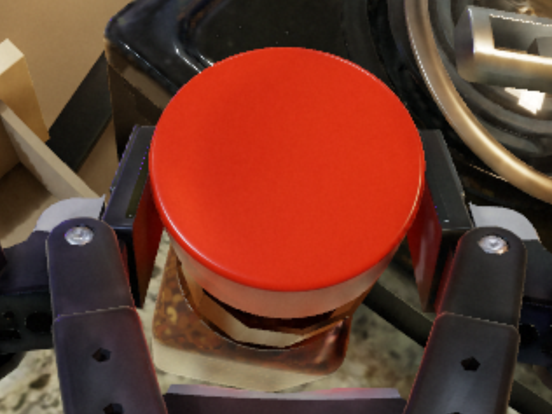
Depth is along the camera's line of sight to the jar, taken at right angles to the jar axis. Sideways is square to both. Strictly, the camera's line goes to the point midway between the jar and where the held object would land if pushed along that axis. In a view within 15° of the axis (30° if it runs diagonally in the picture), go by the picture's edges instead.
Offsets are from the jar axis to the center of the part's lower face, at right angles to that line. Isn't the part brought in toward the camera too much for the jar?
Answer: No
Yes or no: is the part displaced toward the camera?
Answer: No
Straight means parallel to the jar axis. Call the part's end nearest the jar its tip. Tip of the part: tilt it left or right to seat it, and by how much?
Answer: Left by 8°
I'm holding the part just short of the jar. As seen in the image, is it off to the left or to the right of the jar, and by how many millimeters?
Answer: To the left, 4.3 mm
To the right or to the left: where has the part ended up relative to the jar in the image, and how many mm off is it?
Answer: To the left, 4.3 mm
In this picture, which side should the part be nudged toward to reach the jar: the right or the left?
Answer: It should be nudged toward the right.
